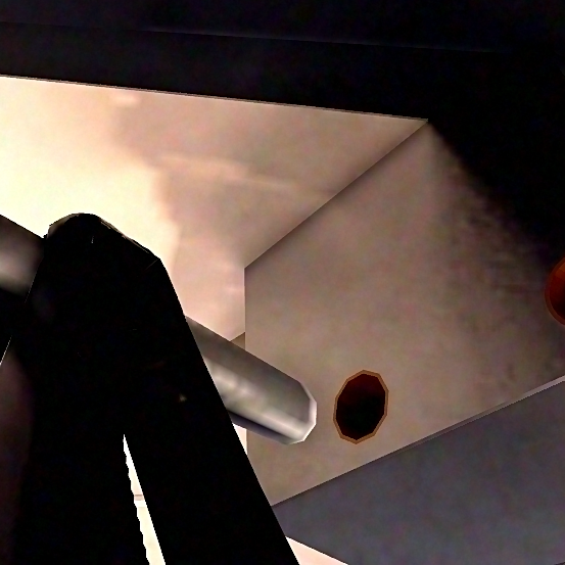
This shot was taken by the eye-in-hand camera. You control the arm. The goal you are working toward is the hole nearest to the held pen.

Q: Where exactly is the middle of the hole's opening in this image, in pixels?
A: (359, 405)
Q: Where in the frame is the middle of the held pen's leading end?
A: (287, 411)
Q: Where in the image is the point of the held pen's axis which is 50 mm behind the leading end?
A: (61, 298)
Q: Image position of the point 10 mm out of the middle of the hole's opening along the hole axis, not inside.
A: (311, 380)
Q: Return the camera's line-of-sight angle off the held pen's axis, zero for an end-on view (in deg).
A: 30°
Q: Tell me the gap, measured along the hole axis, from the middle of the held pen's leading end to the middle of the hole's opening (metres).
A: 0.0143 m
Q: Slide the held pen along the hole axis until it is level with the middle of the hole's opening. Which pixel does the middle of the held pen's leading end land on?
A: (360, 448)
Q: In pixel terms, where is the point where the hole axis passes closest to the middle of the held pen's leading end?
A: (289, 369)
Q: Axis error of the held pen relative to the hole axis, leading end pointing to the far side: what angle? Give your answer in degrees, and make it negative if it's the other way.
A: 25
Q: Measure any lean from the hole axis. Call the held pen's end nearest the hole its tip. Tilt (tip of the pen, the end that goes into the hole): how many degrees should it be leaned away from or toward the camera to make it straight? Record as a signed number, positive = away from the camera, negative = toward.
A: -25°
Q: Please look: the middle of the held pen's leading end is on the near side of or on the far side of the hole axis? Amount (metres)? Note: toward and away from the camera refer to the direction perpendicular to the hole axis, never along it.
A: near side, 0.0035 m
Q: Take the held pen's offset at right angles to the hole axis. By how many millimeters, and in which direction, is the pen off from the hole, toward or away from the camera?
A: 3.5 mm toward the camera
